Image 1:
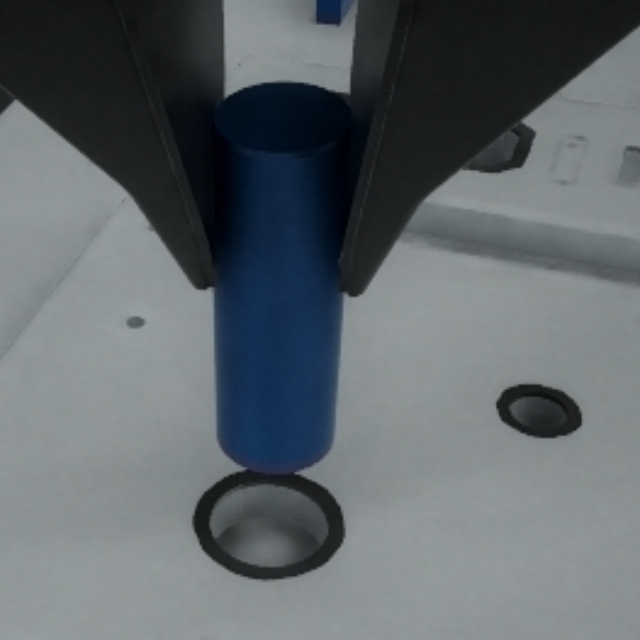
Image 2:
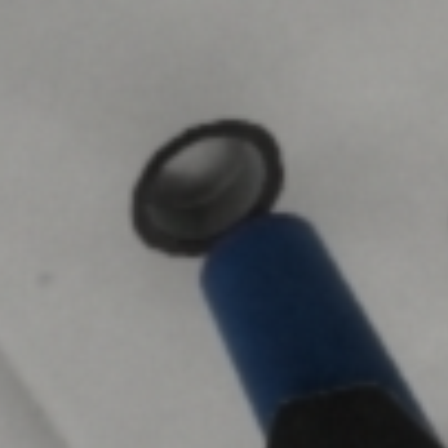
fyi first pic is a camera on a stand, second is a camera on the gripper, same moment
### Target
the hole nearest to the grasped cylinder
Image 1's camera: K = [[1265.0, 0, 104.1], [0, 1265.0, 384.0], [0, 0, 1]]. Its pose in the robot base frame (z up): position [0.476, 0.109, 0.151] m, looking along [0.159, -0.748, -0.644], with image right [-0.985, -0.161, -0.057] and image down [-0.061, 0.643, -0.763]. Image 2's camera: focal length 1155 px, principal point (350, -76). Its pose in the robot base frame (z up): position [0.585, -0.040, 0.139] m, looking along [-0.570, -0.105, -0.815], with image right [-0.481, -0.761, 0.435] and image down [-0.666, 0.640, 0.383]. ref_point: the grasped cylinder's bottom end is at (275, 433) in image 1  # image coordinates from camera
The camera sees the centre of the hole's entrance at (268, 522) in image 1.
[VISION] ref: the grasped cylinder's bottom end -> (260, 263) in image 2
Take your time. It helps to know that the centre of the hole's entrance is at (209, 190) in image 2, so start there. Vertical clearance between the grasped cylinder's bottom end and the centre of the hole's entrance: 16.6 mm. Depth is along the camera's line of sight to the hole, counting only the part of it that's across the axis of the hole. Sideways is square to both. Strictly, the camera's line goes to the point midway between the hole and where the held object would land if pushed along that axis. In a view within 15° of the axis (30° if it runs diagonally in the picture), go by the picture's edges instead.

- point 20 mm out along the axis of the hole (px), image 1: (272, 419)
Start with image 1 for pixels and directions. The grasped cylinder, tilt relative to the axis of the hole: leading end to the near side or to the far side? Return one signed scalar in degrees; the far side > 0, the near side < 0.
3
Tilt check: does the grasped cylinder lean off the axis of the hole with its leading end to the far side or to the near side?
far side
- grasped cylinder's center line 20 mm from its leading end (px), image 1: (277, 322)
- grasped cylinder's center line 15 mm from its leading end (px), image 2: (304, 348)
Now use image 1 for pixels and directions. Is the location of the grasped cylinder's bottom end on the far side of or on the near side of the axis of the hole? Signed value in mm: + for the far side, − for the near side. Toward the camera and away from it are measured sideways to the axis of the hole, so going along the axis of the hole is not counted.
0.9
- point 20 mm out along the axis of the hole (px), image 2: (264, 284)
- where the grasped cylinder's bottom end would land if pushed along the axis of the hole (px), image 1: (271, 518)
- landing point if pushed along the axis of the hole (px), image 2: (215, 187)
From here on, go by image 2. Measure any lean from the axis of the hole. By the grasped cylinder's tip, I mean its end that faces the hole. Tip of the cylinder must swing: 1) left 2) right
1
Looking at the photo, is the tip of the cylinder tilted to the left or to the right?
To the right.
